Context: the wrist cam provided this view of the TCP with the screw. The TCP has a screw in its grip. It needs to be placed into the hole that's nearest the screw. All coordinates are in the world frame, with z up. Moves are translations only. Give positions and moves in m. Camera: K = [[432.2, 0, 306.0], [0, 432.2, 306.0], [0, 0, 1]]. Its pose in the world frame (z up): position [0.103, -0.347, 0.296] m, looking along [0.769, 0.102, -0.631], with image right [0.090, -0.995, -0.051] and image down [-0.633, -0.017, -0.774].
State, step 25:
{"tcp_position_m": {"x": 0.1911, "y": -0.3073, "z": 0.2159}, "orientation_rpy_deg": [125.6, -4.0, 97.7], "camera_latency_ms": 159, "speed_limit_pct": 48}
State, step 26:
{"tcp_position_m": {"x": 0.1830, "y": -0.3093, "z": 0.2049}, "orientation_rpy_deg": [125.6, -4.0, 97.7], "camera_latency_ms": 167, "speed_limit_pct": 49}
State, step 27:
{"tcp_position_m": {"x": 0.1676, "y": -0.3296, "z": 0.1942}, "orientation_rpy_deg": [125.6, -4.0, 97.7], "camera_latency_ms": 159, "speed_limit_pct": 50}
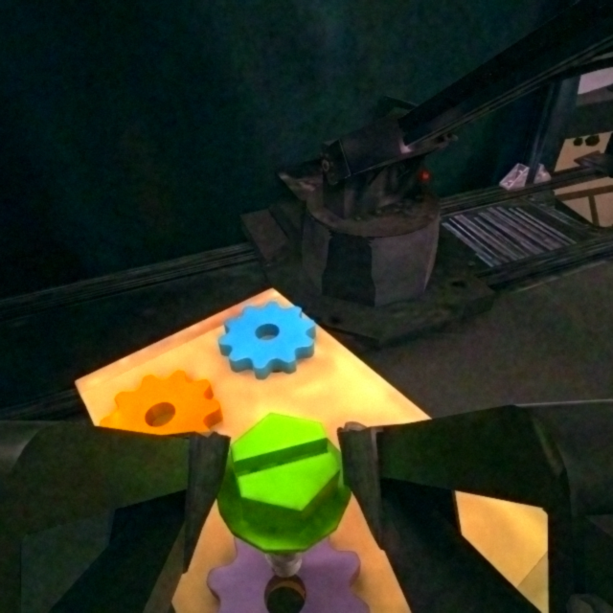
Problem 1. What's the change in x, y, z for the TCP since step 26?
{"x": -0.0154, "y": -0.0203, "z": -0.0107}
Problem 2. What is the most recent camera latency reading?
159 ms
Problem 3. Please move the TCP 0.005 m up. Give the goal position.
{"x": 0.1676, "y": -0.3296, "z": 0.1992}
